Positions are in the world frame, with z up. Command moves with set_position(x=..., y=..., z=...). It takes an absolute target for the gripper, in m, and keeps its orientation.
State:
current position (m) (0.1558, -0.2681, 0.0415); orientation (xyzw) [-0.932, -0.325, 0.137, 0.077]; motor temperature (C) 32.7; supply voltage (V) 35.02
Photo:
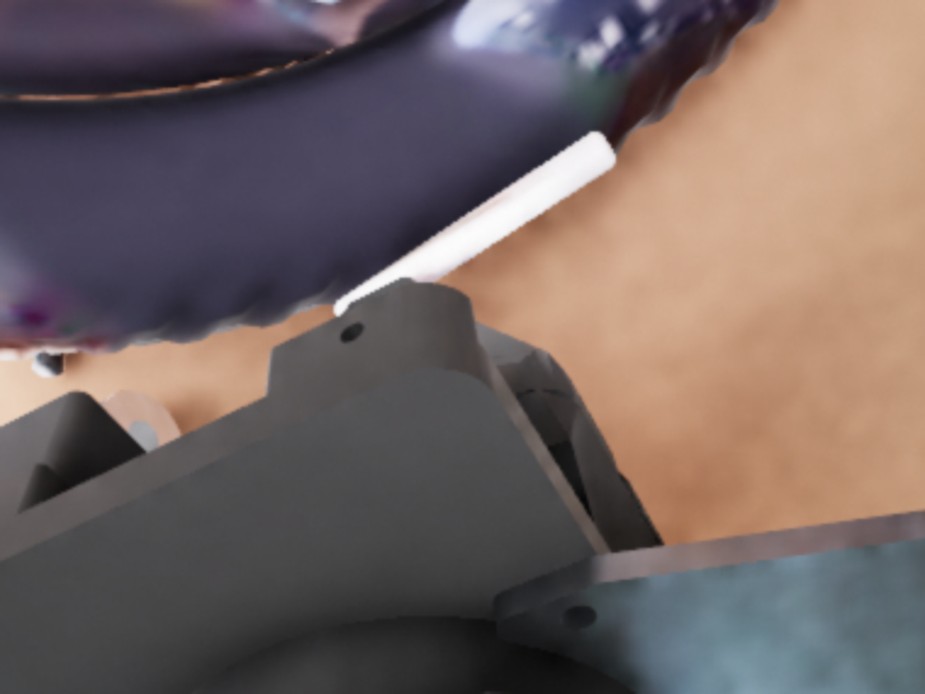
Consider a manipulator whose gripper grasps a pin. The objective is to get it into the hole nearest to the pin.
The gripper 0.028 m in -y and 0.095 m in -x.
set_position(x=0.0608, y=-0.2961, z=0.0415)
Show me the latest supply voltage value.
35.02 V
